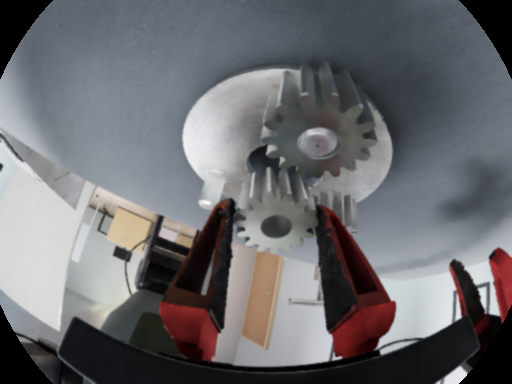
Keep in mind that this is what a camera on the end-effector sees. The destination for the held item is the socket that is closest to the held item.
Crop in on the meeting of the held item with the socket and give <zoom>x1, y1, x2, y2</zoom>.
<zoom>200, 100, 380, 280</zoom>
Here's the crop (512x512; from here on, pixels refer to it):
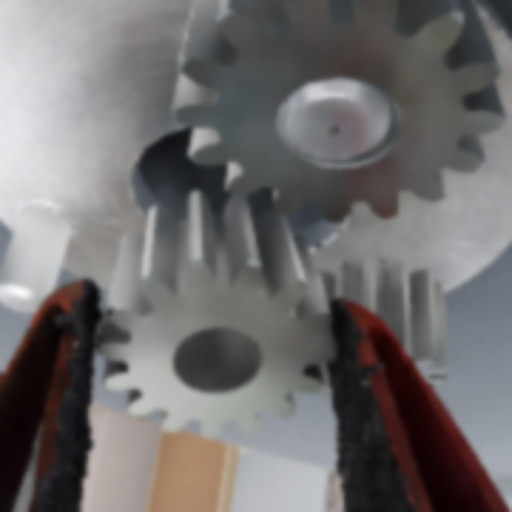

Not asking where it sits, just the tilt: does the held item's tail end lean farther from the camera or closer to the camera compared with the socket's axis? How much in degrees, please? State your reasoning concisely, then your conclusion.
If it were straight, the held item would be seen about 62° from end-on
It's seen about 35° from end-on
Its tail end leans 62 - 35 = 27° closer to the camera, so its leading end points farther from the camera
So: Closer, 27 deg

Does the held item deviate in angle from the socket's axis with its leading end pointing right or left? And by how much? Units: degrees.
Left, 7 deg

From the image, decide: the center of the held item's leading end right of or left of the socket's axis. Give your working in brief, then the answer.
Leading end at (212, 280), socket at (240, 202)
Gap along the axis ≈ 20.5 mm
Pushed straight in, it lands at (223, 202)
Its miss has a component of 16.2 px left
Scale that way ≈ 4.36 px/mm
Offset = 16.2 / 4.36 = 3.7 mm
So: Left
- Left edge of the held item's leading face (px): (111, 273)
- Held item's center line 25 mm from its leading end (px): (217, 362)
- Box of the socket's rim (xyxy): [131, 124, 351, 259]
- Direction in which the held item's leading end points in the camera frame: [0.04, -0.54, 0.84]
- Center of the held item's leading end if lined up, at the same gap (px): (230, 281)
